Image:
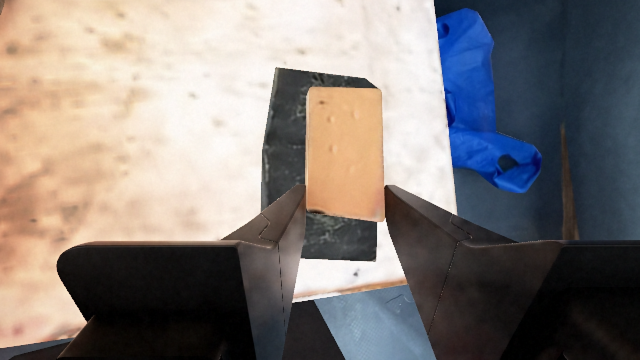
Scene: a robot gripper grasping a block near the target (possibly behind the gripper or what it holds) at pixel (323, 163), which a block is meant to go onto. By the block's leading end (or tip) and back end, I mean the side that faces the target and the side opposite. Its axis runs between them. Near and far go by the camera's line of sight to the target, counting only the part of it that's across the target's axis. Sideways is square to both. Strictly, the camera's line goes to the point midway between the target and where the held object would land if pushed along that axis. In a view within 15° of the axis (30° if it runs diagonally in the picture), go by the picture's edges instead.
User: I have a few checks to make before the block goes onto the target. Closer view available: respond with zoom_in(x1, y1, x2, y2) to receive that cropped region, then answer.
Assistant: zoom_in(190, 0, 520, 330)
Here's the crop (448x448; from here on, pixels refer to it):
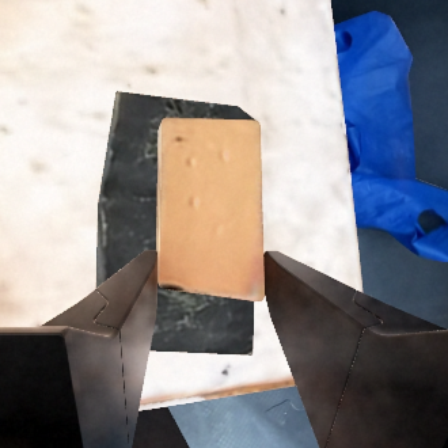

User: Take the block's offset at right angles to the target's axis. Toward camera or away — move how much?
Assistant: 4.3 mm toward the camera.

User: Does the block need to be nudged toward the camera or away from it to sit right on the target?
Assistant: Toward it

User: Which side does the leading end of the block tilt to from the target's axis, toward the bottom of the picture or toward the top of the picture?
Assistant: Down

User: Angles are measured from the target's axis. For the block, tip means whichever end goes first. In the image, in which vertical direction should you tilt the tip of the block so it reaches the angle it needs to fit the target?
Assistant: Up

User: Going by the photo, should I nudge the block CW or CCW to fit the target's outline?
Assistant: Nudge it 2° CW.

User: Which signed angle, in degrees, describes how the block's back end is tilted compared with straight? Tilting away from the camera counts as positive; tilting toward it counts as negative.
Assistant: -6°

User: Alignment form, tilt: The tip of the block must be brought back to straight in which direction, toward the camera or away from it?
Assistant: The tip must be brought back 6° toward the camera.
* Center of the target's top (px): [181, 222]
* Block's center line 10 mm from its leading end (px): [208, 199]
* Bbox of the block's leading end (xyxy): [156, 126, 251, 293]
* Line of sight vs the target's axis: 16°
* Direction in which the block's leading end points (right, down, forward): [-0.06, 0.16, 0.99]
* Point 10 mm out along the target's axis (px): [188, 218]
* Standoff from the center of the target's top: 19.7 mm
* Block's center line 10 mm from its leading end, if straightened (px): [213, 202]
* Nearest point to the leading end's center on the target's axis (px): [195, 215]
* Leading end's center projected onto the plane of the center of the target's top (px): [189, 215]
